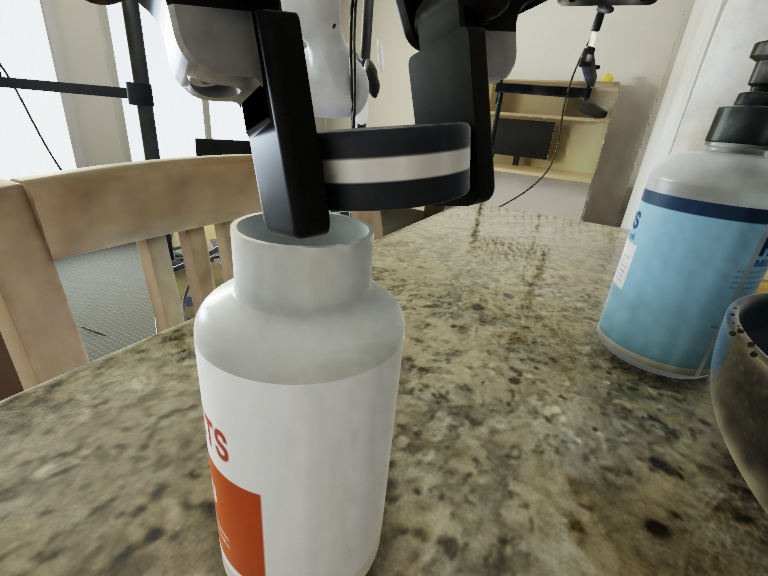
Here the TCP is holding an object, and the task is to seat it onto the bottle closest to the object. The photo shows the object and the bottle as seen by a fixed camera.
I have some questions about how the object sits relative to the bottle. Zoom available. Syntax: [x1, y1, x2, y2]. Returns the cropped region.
[60, 0, 530, 470]
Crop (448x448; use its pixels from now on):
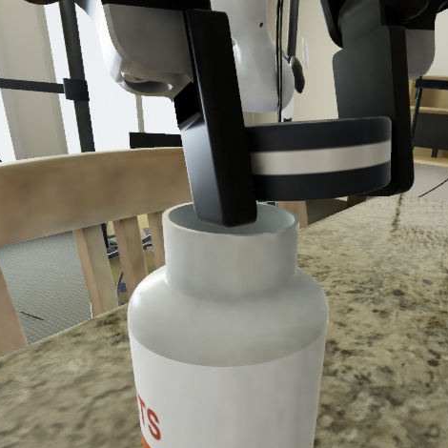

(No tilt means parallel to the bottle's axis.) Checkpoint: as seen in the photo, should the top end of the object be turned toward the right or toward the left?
right

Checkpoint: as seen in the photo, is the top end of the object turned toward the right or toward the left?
left

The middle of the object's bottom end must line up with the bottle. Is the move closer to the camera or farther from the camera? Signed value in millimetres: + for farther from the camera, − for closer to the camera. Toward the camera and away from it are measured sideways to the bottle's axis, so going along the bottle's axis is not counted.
-5.4

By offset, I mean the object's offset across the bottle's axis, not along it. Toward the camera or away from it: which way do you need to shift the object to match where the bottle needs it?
Toward

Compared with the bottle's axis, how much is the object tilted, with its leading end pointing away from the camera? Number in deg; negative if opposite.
-1
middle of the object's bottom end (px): (308, 184)
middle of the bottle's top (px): (233, 215)
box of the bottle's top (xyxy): [162, 200, 299, 236]
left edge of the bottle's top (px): (164, 211)
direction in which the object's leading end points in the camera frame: [0.06, 0.92, 0.39]
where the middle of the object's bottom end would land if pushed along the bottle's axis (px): (305, 214)
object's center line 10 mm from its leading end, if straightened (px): (311, 141)
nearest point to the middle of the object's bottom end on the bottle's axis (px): (233, 183)
